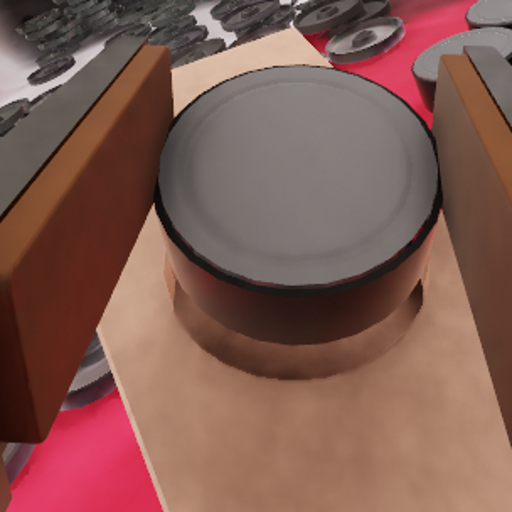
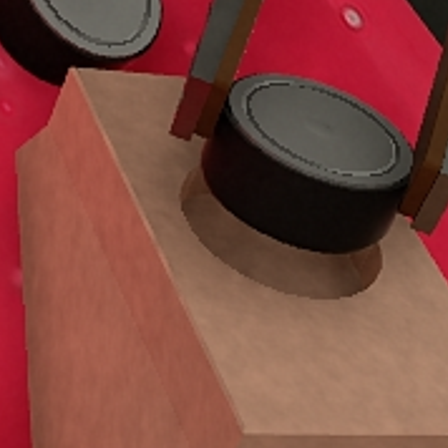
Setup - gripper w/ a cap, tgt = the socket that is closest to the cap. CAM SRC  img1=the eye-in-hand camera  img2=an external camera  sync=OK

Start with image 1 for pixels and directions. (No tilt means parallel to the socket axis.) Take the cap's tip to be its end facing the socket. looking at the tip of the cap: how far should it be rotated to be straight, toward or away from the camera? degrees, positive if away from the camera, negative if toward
-4°
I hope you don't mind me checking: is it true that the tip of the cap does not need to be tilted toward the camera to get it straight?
No
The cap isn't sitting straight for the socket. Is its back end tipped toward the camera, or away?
Toward
